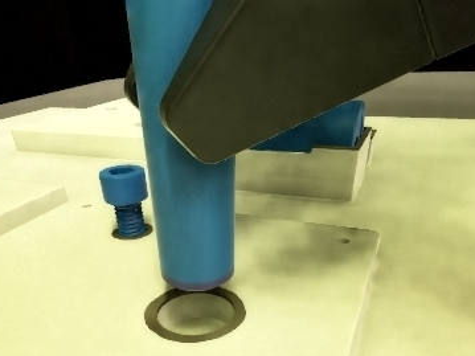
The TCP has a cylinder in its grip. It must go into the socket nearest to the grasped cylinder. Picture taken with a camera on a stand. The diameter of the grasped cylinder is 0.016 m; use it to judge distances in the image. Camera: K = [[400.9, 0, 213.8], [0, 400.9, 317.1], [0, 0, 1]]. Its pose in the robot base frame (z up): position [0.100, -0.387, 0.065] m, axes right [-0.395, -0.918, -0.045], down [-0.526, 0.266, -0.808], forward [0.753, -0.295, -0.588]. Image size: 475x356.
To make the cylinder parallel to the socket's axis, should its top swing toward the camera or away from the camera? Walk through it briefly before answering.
Leading end at (197, 271)
30 mm back along its center line: (188, 122)
If it were straight, that would be at (185, 120)
The difference has a component of 1.8 px toward the camera
At about 1.1 px/mm, that's 1.8 / 1.1 = 1.6 mm
Its top leans asin(1.6 / 30) = 3° that way, so its leading end points away from the camera
Final answer: Away

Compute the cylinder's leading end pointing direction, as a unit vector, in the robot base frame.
[0.06, 0.00, -1.00]

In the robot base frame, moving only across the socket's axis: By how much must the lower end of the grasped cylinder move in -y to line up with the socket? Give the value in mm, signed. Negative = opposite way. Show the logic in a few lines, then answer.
Move right ≈ -1.2 mm, along [-0.32, -0.95, 0.00]
Move away from the camera ≈ -4.7 mm, along [0.95, -0.32, 0.00]
y: -1.2 × -0.95 + -4.7 × -0.32 = 2.6 mm
Final answer: -2.6

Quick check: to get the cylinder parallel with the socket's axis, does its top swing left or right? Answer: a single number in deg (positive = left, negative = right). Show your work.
Leading end at (197, 271)
30 mm back along its center line: (188, 122)
If it were straight, that would be at (185, 120)
The difference has a component of 2.7 px right
At about 5.79 px/mm, that's 2.7 / 5.79 = 0.5 mm
Its top leans asin(0.5 / 30) = 1° that way, so its leading end points left
Final answer: 1

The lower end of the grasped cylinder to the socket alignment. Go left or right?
Left

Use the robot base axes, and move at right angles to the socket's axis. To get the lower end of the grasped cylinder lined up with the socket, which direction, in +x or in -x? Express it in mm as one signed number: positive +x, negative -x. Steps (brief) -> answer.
Move right ≈ -1.2 mm, along [-0.32, -0.95, 0.00]
Move away from the camera ≈ -4.7 mm, along [0.95, -0.32, 0.00]
x: -1.2 × -0.32 + -4.7 × 0.95 = -4.1 mm
Final answer: -4.1

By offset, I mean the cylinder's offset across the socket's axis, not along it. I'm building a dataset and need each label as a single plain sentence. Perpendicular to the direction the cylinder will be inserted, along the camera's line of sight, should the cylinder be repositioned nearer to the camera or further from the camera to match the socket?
It should be repositioned nearer to the camera.

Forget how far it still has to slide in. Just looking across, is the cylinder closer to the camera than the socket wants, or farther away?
farther away
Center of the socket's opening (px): (195, 310)
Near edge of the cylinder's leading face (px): (199, 292)
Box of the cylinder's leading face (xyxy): [160, 252, 234, 292]
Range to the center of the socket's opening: 8.8 cm
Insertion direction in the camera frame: [0.05, 0.81, 0.59]
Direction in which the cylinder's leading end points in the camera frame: [0.03, 0.78, 0.63]
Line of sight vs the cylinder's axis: 58°
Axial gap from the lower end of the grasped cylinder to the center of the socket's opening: 7.1 mm
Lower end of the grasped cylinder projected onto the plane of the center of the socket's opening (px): (199, 298)
